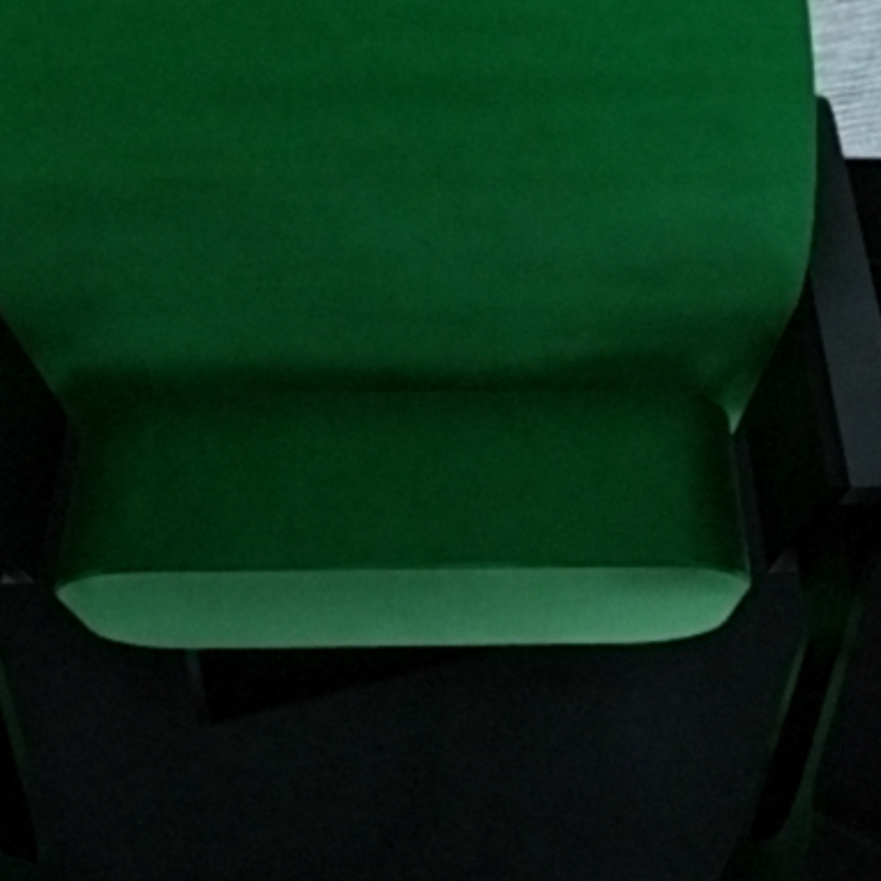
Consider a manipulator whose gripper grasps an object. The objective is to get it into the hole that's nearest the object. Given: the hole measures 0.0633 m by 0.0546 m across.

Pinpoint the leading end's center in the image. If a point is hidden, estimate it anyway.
(417,389)

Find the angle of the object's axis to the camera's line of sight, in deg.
22

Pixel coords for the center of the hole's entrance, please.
(415,433)

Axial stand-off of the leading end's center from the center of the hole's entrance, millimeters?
21 mm

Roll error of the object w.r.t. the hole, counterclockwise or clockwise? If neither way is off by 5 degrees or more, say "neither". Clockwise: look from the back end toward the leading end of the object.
clockwise

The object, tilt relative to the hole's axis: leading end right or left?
right

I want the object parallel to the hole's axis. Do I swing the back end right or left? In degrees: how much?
2 degrees right

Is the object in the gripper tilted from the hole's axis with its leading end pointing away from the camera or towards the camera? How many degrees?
1 degree away

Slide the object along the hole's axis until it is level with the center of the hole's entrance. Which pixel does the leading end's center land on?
(414,457)

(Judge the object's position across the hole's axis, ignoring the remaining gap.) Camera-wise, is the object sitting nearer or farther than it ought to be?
nearer

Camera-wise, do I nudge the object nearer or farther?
farther

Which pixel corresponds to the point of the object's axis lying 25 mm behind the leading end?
(411,289)

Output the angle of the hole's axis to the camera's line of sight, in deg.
21

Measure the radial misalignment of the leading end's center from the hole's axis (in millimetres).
3
